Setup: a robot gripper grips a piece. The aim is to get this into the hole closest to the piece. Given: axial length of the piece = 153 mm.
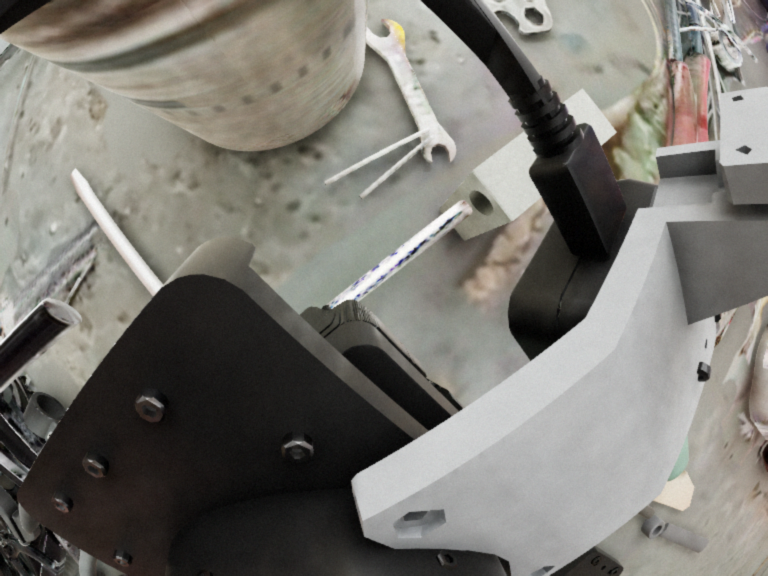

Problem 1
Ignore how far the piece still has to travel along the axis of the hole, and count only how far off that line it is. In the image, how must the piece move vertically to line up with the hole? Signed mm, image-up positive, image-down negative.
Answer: -2.3 mm
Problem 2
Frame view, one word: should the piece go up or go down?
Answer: down
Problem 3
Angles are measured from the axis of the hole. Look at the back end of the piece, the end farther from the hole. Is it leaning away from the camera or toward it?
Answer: Away
